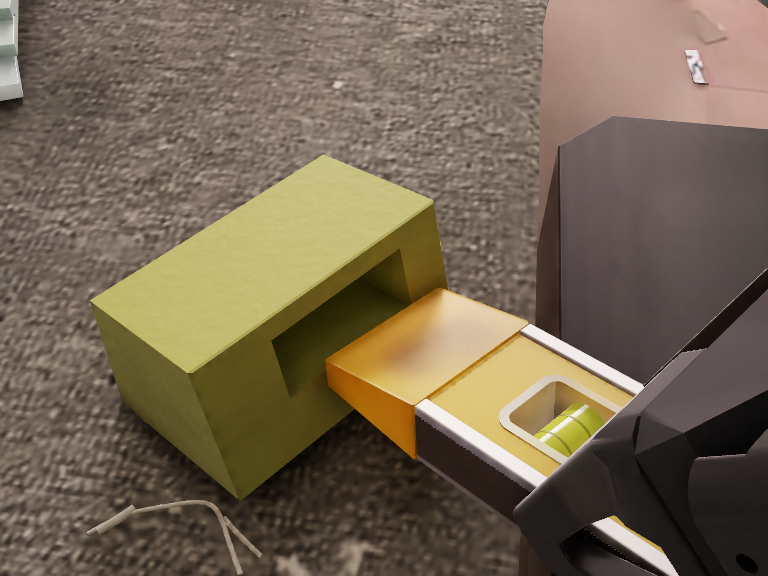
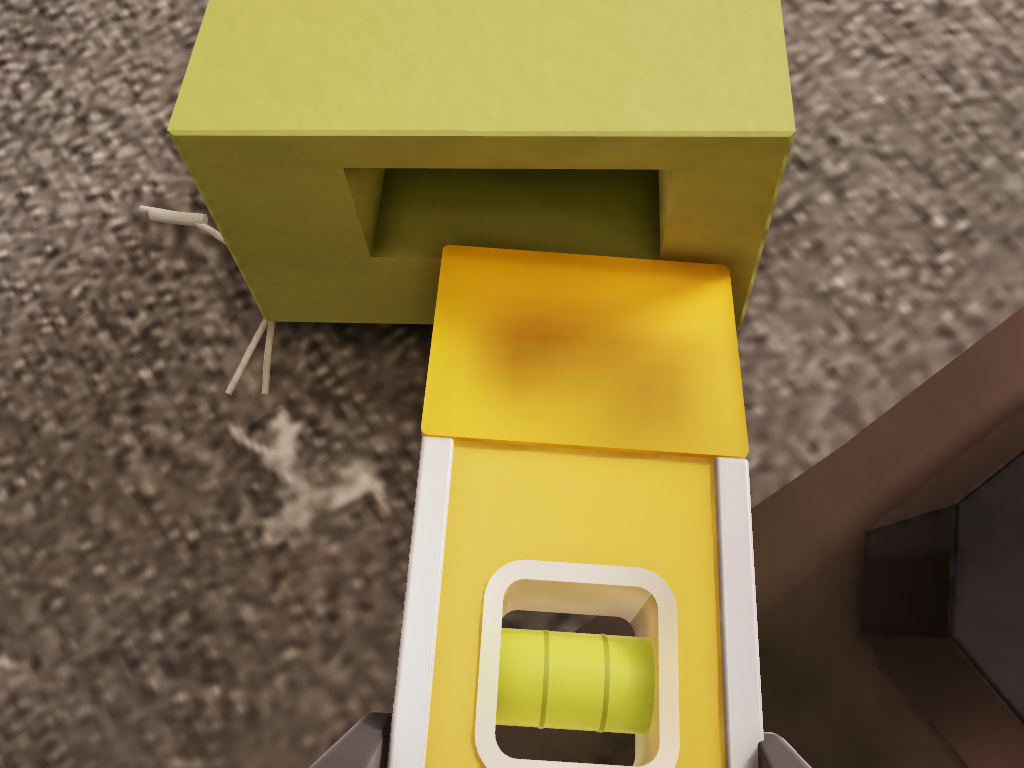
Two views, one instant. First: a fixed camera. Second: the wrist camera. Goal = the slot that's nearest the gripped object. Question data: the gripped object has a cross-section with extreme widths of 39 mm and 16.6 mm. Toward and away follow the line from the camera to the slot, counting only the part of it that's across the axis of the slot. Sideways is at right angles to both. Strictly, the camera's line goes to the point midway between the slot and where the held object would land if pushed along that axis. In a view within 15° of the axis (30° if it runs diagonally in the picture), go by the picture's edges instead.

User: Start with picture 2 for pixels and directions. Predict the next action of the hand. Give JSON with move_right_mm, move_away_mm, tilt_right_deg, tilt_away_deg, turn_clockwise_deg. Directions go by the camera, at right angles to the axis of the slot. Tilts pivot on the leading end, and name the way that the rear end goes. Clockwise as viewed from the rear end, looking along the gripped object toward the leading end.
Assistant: {"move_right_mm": -10.3, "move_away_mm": -10.0, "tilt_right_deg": 0, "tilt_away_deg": -3, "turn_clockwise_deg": -6}
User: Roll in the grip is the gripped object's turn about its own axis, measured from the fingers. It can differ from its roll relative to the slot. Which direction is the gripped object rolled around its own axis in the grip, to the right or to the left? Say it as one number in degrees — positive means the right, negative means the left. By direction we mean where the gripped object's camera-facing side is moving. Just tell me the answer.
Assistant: +5
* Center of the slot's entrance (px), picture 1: (345, 321)
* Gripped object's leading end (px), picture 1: (384, 333)
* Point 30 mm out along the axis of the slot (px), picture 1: (436, 373)
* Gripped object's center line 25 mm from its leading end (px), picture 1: (458, 379)
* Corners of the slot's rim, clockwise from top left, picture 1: (271, 340), (399, 248), (411, 305), (290, 398)
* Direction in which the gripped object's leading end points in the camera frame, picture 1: [-0.69, -0.40, 0.60]
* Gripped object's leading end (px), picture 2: (583, 269)
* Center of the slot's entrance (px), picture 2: (509, 216)
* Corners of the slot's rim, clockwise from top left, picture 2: (343, 167), (672, 169), (660, 260), (370, 256)
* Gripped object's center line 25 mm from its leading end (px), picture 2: (578, 434)
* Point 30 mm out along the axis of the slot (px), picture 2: (493, 419)
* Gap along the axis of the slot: 1 mm
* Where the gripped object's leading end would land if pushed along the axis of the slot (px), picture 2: (583, 266)
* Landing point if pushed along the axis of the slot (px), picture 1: (382, 333)
